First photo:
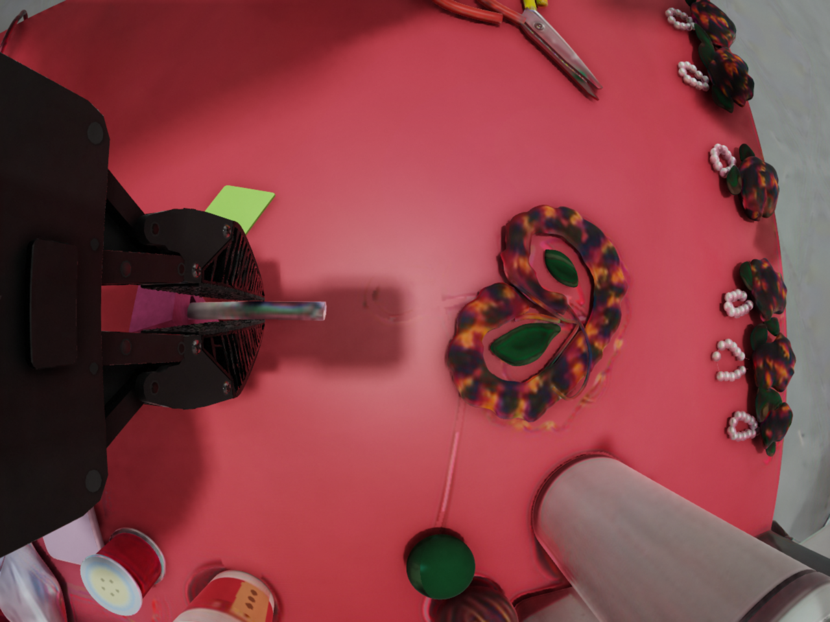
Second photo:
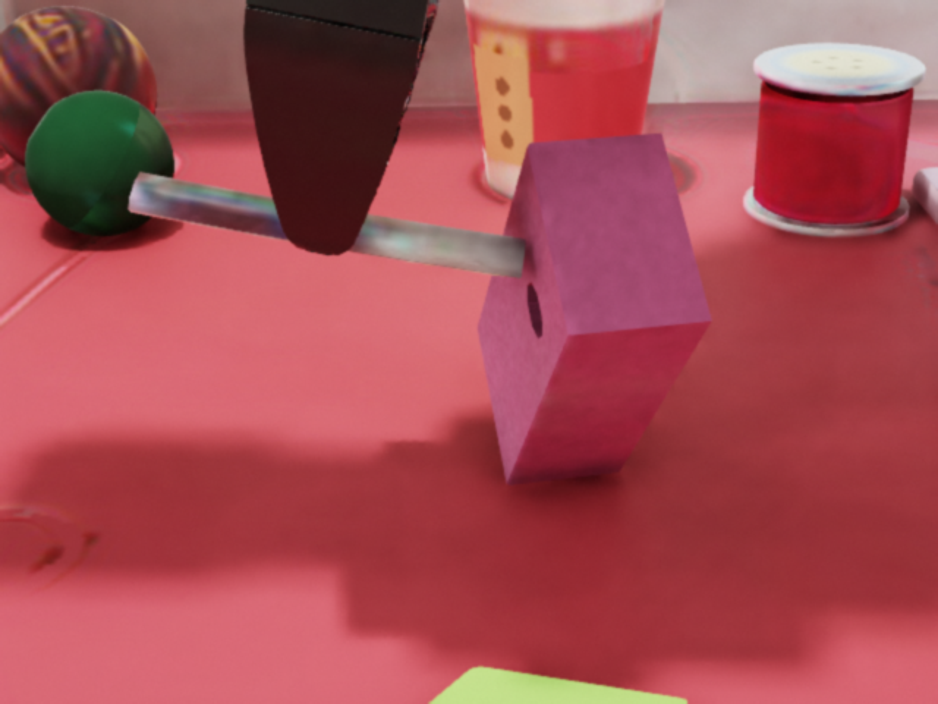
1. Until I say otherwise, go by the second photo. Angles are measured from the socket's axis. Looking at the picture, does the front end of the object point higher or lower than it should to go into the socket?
lower
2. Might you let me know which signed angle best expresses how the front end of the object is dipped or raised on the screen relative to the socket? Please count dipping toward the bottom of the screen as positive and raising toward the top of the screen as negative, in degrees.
+15°
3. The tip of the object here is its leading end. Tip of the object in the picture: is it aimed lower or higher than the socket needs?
lower
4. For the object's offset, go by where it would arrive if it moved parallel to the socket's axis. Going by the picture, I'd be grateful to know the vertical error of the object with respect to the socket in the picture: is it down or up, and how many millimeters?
Up, 9.7 mm
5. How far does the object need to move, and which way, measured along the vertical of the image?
9.7 mm toward the bottom
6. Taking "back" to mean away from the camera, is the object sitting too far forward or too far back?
too far forward
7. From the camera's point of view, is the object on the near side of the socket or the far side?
The near side.
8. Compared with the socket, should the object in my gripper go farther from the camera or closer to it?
It should go farther from the camera.
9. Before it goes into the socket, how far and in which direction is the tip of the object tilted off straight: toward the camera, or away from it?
9° toward the camera
